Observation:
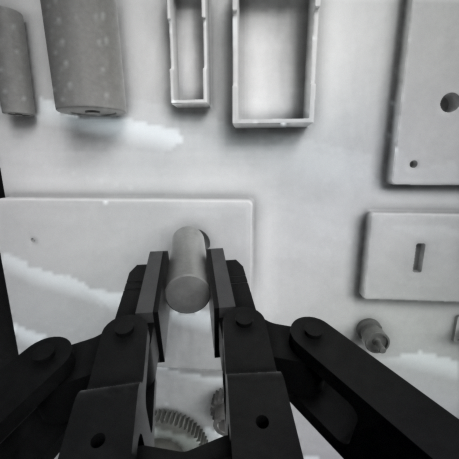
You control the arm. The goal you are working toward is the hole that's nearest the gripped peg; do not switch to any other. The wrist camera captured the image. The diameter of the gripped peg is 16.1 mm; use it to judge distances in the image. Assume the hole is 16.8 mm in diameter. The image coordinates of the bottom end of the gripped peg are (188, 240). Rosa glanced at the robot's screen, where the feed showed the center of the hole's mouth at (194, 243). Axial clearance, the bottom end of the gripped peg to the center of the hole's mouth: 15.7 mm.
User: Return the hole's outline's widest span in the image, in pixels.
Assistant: 30 px
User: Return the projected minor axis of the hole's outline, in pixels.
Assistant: 28 px
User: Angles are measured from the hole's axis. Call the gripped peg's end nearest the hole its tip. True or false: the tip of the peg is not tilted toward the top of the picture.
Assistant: False
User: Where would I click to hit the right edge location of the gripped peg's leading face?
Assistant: (204, 240)
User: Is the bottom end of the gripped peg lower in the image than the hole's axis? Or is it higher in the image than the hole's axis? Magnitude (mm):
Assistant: higher, 5.8 mm
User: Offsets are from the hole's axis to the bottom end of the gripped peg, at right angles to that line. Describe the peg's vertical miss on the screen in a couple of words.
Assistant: Too far up
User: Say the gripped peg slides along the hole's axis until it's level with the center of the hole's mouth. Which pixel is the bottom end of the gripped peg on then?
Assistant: (194, 233)
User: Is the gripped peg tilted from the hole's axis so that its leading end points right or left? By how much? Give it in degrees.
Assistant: left, 12 degrees
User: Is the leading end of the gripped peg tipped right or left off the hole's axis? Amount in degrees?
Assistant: left, 12 degrees
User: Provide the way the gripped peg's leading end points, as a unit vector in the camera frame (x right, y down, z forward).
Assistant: [-0.13, -0.35, 0.93]
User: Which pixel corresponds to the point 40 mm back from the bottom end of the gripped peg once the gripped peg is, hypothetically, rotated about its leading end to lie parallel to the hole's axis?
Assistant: (164, 268)
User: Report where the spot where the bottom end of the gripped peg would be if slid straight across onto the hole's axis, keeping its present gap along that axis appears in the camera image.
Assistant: (188, 252)
